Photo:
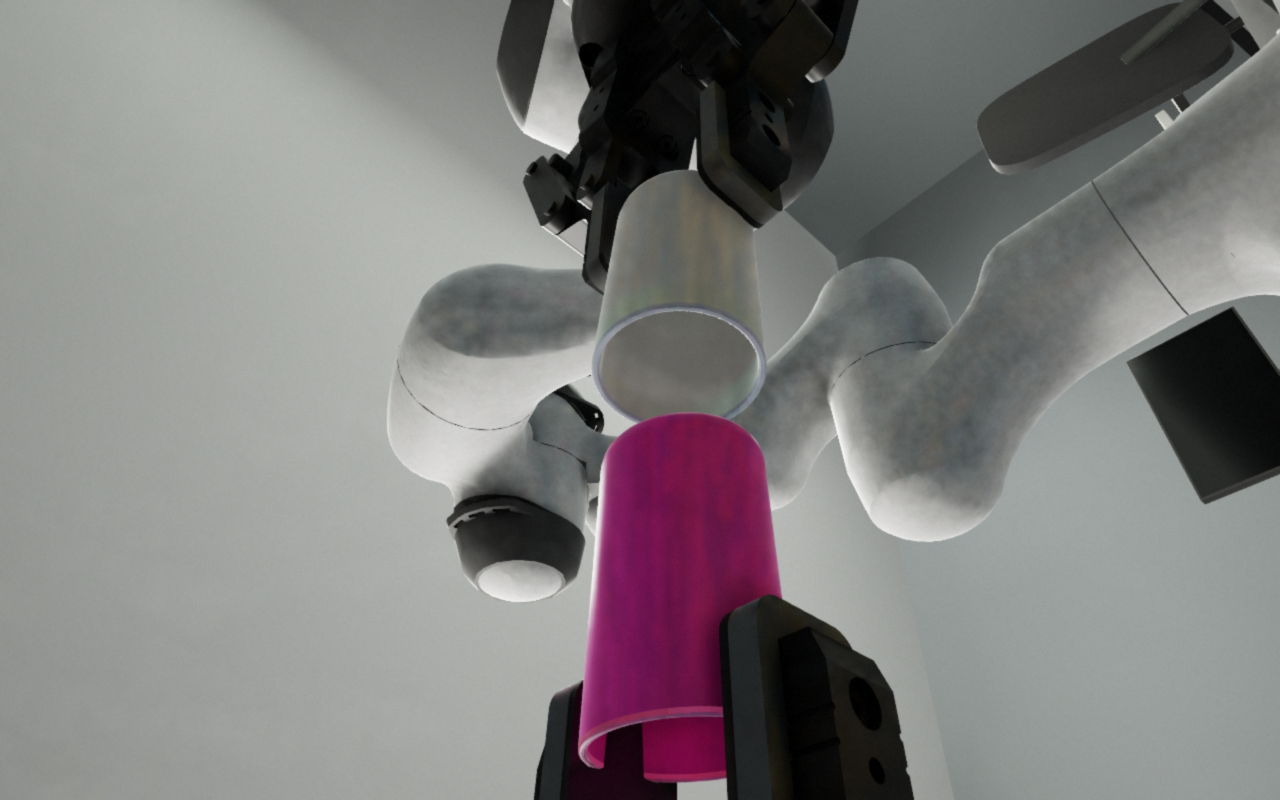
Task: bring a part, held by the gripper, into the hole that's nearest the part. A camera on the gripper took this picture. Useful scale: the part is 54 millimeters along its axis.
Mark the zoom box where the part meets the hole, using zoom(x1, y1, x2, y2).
zoom(280, 170, 900, 790)
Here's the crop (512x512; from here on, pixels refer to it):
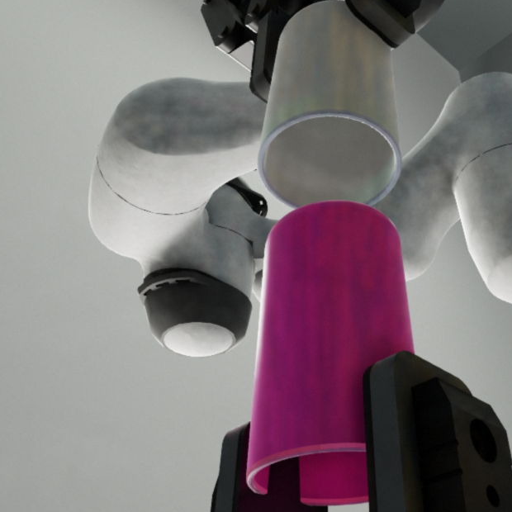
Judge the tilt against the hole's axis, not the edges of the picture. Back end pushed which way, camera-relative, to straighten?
Toward the camera.
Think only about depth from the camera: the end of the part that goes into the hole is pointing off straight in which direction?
Toward the camera
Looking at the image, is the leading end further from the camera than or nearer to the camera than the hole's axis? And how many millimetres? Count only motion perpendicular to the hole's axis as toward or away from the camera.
1.5 mm nearer
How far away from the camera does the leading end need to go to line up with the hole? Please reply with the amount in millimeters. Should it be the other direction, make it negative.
1.5
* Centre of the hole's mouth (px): (329, 168)
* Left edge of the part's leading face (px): (271, 235)
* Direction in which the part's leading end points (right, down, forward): [-0.03, -0.77, 0.63]
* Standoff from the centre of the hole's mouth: 22.5 mm
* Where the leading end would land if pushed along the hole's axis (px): (331, 163)
